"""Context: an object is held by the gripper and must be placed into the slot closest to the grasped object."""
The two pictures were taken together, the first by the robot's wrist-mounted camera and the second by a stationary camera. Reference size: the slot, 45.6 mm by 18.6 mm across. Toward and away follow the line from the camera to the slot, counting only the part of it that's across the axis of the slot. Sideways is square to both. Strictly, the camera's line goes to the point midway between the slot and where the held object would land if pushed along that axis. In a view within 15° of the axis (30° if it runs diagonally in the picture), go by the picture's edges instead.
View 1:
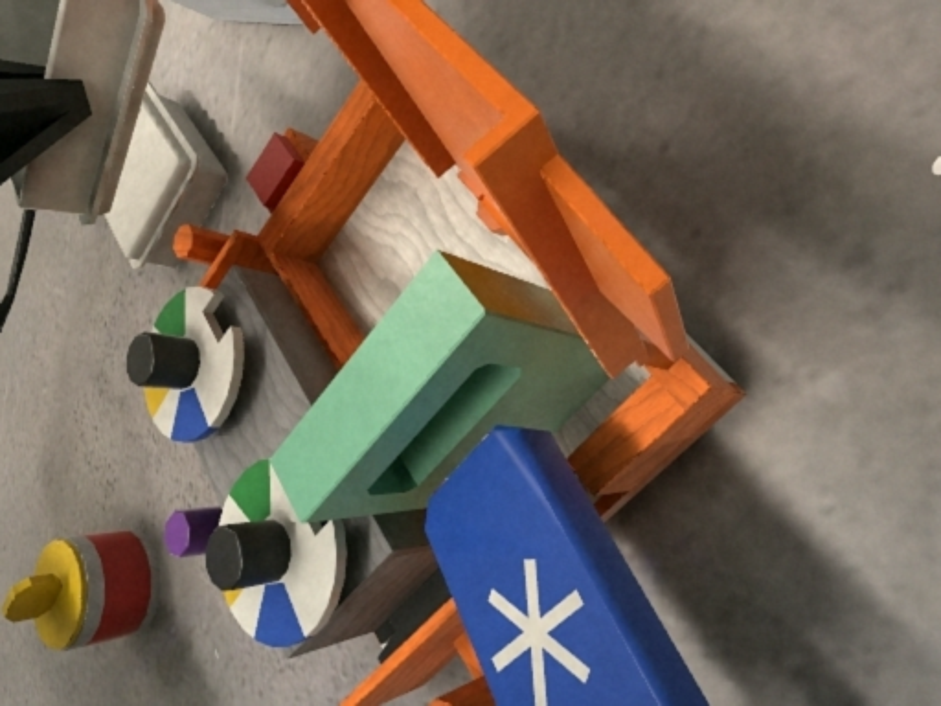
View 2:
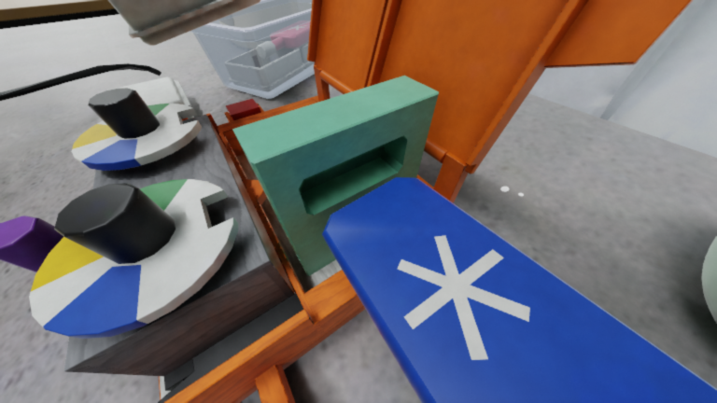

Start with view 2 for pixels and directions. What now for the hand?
Swing the object's rear end 9 degrees farther from the camera, pivoting on its leading end. Twist it 7 degrees clockwise, as seen from its rear end. Move the object 5.4 mm right and 6.1 mm closer to the camera. Then push it straight in.
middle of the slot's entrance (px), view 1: (444, 433)
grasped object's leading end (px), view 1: (475, 462)
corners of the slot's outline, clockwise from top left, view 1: (481, 361), (527, 369), (412, 491), (361, 496)
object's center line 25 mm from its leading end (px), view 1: (520, 554)
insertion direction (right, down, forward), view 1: [-0.53, -0.71, 0.47]
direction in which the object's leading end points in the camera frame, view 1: [-0.39, -0.72, 0.57]
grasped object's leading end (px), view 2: (366, 203)
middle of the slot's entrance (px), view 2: (358, 175)
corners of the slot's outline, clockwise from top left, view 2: (296, 182), (408, 133), (401, 170), (308, 218)
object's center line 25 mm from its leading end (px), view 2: (409, 249)
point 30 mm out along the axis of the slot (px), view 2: (414, 231)
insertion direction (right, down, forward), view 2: [-0.56, -0.63, 0.54]
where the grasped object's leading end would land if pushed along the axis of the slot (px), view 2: (355, 191)
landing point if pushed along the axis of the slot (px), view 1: (458, 438)

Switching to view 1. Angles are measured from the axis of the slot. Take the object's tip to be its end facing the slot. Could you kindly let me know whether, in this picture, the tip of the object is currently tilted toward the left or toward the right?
The tip is tilted toward the right.
